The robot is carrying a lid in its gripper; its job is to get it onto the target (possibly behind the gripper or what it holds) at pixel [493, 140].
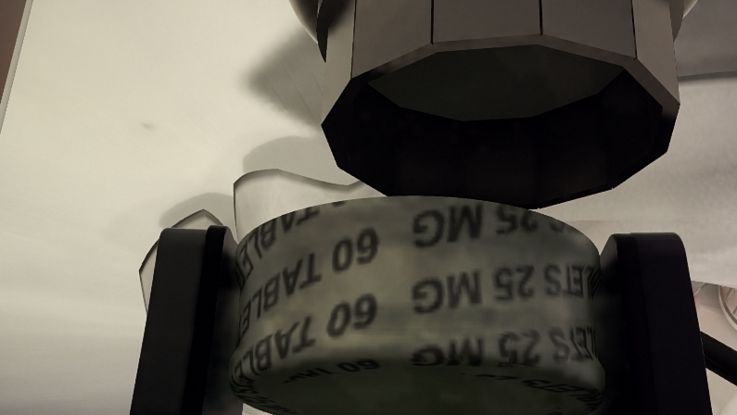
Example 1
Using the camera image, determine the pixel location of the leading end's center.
(412, 269)

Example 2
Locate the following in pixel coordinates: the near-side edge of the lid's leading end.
(404, 195)

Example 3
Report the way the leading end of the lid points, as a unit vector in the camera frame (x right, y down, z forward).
[0.06, -0.93, 0.36]

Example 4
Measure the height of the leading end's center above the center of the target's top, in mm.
7.7 mm

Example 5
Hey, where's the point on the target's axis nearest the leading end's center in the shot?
(495, 210)

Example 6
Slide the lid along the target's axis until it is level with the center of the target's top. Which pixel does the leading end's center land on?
(413, 207)

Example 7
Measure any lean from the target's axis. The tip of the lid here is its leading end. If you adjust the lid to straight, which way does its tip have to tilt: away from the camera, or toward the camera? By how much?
Away from the camera, 3 degrees

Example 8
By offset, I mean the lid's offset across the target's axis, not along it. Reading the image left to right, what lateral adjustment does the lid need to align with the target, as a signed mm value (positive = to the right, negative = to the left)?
+8.3 mm

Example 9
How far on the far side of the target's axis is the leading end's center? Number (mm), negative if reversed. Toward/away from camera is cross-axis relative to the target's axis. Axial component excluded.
14.7

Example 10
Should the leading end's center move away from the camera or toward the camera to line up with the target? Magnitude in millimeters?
toward, 14.7 mm
